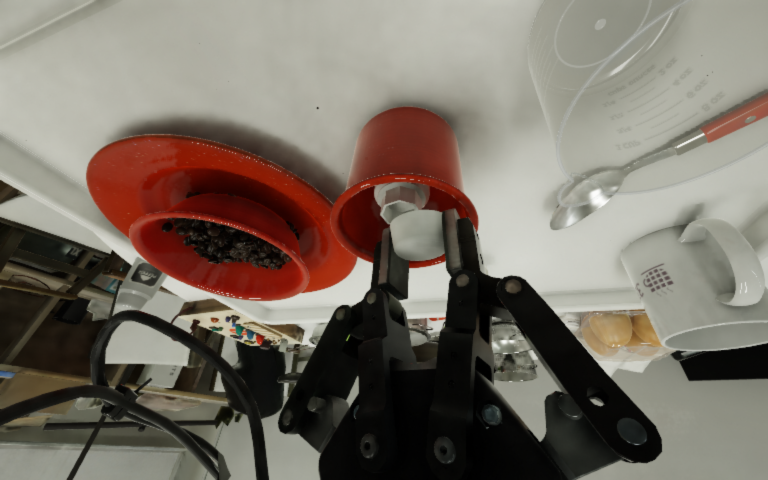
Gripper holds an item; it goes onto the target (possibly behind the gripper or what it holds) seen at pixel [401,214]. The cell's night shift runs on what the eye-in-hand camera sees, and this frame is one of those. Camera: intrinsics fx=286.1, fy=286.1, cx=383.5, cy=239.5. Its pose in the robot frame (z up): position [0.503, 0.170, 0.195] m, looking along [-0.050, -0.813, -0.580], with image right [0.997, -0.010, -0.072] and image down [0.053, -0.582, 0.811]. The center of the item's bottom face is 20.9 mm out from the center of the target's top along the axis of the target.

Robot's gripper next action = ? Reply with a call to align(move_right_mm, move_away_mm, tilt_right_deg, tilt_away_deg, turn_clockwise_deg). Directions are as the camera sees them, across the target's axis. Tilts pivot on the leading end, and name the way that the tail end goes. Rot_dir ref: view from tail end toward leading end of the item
align(-10.7, 16.2, -7, -12, 0)
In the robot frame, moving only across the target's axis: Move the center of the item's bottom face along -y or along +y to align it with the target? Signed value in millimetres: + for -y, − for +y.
16.7
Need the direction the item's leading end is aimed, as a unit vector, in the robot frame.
[-0.12, 0.20, -0.97]
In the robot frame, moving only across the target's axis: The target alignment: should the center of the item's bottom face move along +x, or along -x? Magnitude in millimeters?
9.9 mm -x
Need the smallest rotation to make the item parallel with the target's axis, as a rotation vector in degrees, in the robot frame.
[-12, -7, 0]
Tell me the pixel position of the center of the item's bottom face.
(419, 224)
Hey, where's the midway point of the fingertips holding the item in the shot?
(423, 228)
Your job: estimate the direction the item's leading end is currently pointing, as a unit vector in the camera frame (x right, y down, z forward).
[-0.06, -0.91, 0.40]
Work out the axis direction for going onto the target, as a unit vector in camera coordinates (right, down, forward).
[0.07, -0.81, 0.58]
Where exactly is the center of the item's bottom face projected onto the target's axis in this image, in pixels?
(399, 241)
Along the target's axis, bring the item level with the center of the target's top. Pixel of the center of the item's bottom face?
(419, 196)
